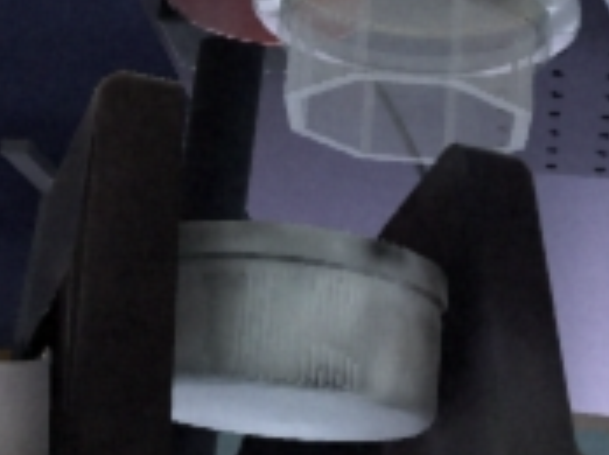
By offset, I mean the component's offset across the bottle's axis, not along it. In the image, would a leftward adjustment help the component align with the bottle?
No
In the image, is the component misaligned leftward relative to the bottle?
Yes
